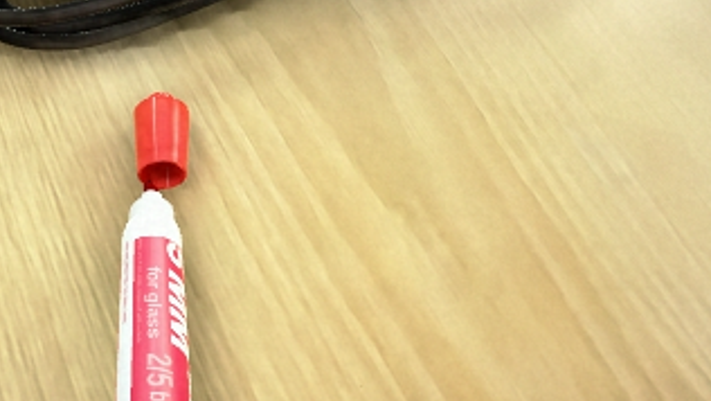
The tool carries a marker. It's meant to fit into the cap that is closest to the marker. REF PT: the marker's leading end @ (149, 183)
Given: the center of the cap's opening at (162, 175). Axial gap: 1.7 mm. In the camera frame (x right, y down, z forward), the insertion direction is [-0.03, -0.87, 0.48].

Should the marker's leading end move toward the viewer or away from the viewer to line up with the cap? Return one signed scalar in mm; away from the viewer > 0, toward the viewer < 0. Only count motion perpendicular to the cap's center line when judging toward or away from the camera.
-1.5
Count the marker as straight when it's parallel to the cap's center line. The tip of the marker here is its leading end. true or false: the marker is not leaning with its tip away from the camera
false
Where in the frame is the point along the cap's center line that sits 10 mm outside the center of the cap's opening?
(162, 203)
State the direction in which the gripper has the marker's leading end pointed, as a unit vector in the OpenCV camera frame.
[-0.04, -0.71, 0.70]
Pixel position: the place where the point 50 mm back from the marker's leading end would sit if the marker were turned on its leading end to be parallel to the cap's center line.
(149, 337)
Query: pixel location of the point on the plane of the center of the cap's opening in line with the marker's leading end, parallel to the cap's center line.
(149, 178)
